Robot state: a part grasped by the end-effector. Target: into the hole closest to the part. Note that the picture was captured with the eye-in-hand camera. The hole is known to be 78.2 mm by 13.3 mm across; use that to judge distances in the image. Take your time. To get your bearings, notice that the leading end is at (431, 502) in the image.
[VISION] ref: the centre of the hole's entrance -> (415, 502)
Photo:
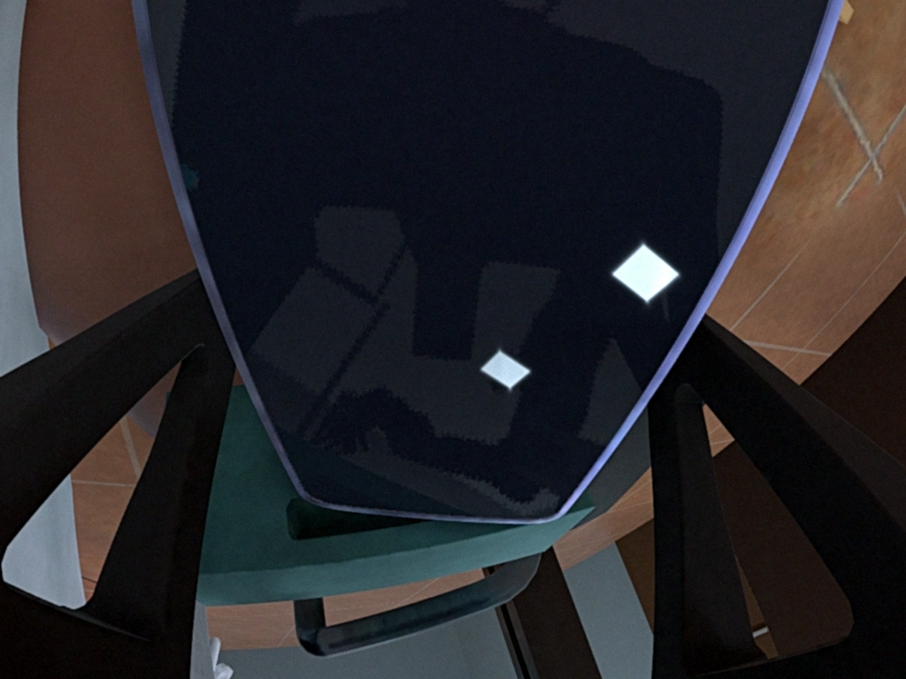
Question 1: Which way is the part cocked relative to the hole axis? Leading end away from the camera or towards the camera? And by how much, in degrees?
Away, 2°

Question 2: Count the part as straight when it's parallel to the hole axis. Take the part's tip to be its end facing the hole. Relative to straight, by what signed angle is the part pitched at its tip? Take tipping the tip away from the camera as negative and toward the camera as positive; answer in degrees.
-2°

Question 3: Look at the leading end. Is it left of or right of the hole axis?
Right

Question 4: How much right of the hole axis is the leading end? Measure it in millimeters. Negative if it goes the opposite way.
+5

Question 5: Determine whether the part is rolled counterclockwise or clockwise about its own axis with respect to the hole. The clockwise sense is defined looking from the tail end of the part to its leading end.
Clockwise

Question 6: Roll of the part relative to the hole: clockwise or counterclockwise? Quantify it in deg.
Clockwise, 18°

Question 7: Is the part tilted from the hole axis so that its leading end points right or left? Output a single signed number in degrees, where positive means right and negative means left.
+5

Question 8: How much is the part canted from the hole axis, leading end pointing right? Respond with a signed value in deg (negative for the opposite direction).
+5
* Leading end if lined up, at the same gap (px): (416, 499)
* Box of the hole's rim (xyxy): [284, 463, 537, 540]
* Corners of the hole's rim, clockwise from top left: (284, 499), (523, 463), (537, 498), (289, 540)
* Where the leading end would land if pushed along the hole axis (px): (430, 506)
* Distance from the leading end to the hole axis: 5 mm
